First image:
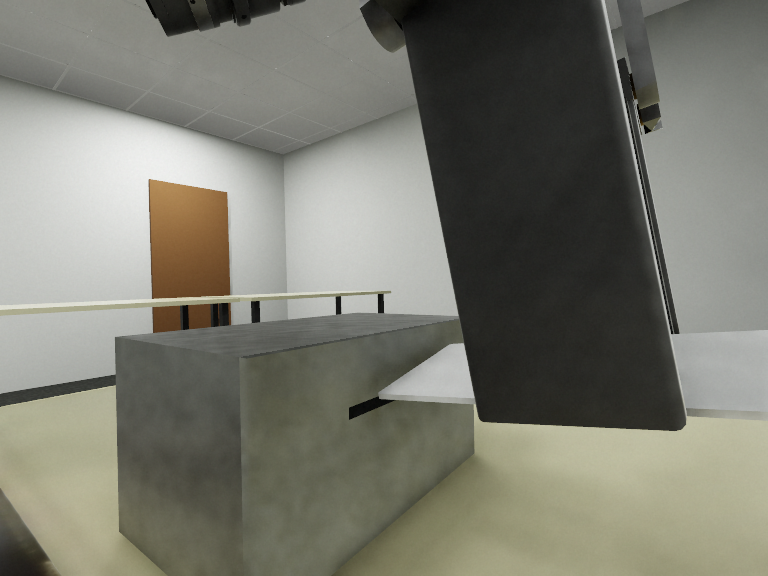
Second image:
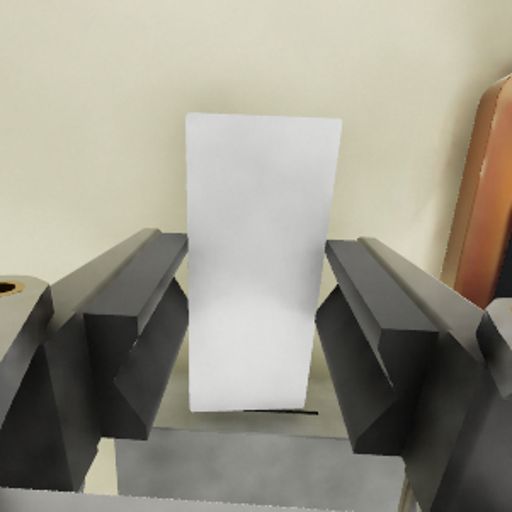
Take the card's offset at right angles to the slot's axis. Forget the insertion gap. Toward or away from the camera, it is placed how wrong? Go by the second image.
Too much toward the camera
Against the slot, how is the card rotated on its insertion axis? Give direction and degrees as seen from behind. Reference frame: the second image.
Anticlockwise 9.7°
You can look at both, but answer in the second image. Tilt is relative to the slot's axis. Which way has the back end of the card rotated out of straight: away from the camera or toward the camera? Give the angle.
Toward the camera, 6.5°
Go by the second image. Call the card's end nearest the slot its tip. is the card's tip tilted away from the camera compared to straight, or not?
yes
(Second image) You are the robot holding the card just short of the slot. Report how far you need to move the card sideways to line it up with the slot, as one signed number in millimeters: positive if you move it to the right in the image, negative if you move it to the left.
+4 mm
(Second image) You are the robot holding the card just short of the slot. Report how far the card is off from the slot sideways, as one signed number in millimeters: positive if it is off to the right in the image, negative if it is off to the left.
-4 mm
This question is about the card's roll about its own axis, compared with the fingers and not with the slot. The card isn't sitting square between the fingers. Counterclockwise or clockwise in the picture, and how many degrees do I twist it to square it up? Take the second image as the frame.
Clockwise, 9.7°
